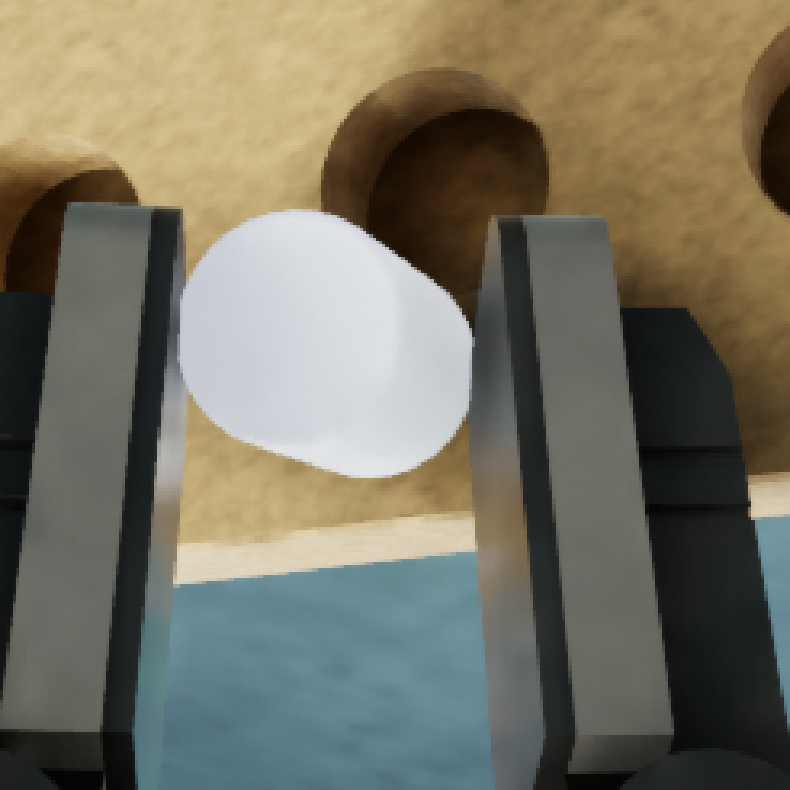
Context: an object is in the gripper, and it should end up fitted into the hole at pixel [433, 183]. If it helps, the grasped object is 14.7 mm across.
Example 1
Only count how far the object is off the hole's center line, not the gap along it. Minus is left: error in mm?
-3.6 mm
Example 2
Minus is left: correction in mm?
3.6 mm
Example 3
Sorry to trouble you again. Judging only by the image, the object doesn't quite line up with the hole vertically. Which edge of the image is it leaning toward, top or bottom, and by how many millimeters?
Bottom, 13.4 mm
